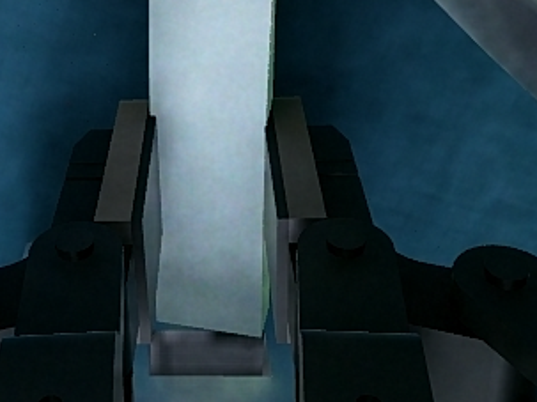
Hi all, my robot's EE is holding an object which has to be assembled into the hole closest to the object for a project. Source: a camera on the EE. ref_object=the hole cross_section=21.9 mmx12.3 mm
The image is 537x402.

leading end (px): [213, 314]
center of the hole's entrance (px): [208, 352]
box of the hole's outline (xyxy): [146, 330, 272, 376]
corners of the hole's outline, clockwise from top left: [148, 330], [265, 330], [272, 376], [146, 376]
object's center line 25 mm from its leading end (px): [214, 194]
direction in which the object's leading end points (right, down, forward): [0.01, 0.93, 0.36]
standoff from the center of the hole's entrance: 4.4 mm
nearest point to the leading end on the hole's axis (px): [208, 332]
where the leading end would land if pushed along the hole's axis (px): [213, 334]
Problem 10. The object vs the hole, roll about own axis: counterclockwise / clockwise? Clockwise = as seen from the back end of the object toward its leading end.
clockwise
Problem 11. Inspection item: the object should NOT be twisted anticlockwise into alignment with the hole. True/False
False
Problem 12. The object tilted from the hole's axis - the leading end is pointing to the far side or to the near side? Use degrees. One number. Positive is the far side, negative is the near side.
0
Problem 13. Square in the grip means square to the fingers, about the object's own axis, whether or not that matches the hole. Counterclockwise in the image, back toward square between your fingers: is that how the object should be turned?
Yes
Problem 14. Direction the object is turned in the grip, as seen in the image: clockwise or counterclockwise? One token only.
clockwise
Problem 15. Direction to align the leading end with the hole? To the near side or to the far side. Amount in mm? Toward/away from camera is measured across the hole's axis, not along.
5.1 mm to the near side
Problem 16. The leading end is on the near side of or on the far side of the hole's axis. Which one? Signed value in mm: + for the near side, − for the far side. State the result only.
-5.1
